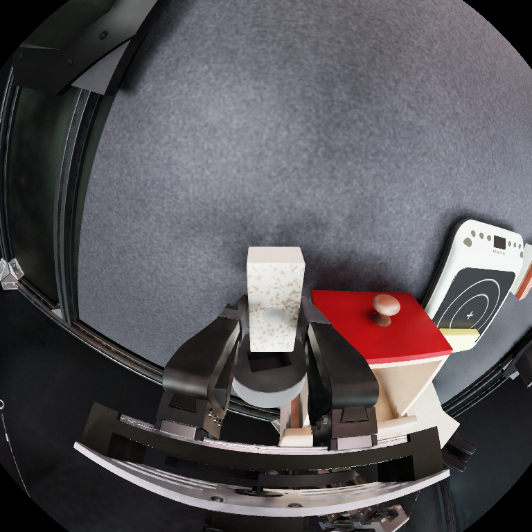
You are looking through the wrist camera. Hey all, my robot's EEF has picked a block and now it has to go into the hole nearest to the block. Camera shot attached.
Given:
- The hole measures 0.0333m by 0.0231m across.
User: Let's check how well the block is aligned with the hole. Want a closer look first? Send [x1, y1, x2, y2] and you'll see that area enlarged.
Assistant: [190, 230, 360, 400]
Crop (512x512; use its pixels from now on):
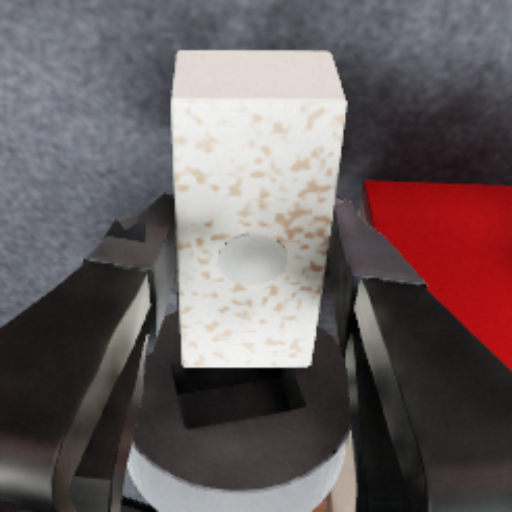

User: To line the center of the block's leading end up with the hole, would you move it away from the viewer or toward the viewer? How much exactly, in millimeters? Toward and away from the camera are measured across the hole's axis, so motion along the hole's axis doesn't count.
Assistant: 2.8 mm away

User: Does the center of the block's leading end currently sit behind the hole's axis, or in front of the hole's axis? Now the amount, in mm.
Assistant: 2.8 mm in front

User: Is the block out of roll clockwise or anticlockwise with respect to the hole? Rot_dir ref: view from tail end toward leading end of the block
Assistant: Clockwise

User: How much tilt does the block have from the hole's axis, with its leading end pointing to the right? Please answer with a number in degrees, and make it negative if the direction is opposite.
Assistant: 0.2

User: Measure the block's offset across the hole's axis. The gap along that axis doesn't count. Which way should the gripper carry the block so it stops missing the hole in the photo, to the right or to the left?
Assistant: It should carry it to the left.

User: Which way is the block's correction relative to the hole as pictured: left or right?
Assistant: Left

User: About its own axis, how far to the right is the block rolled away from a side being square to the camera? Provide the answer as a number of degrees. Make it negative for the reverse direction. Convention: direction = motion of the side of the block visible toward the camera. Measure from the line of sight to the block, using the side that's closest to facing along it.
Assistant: 3.9

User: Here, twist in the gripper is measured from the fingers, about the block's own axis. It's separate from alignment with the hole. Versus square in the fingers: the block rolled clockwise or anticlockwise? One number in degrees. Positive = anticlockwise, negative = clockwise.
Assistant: 4.6

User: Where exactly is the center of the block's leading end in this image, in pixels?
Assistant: [245, 337]

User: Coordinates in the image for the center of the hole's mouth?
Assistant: [236, 385]

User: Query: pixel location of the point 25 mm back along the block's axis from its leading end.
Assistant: [249, 265]

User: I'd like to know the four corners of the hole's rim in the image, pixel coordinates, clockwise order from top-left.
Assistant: [169, 363], [283, 344], [306, 407], [184, 429]

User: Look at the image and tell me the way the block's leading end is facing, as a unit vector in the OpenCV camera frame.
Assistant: [-0.01, 0.86, 0.51]

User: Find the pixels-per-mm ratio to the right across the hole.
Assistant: 3.6

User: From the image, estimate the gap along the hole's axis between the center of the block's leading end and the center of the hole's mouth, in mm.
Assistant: 24.8

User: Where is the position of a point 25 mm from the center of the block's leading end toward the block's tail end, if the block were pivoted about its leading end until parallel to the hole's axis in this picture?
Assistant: [249, 265]

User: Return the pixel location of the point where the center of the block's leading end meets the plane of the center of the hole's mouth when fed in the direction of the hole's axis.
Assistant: [242, 394]
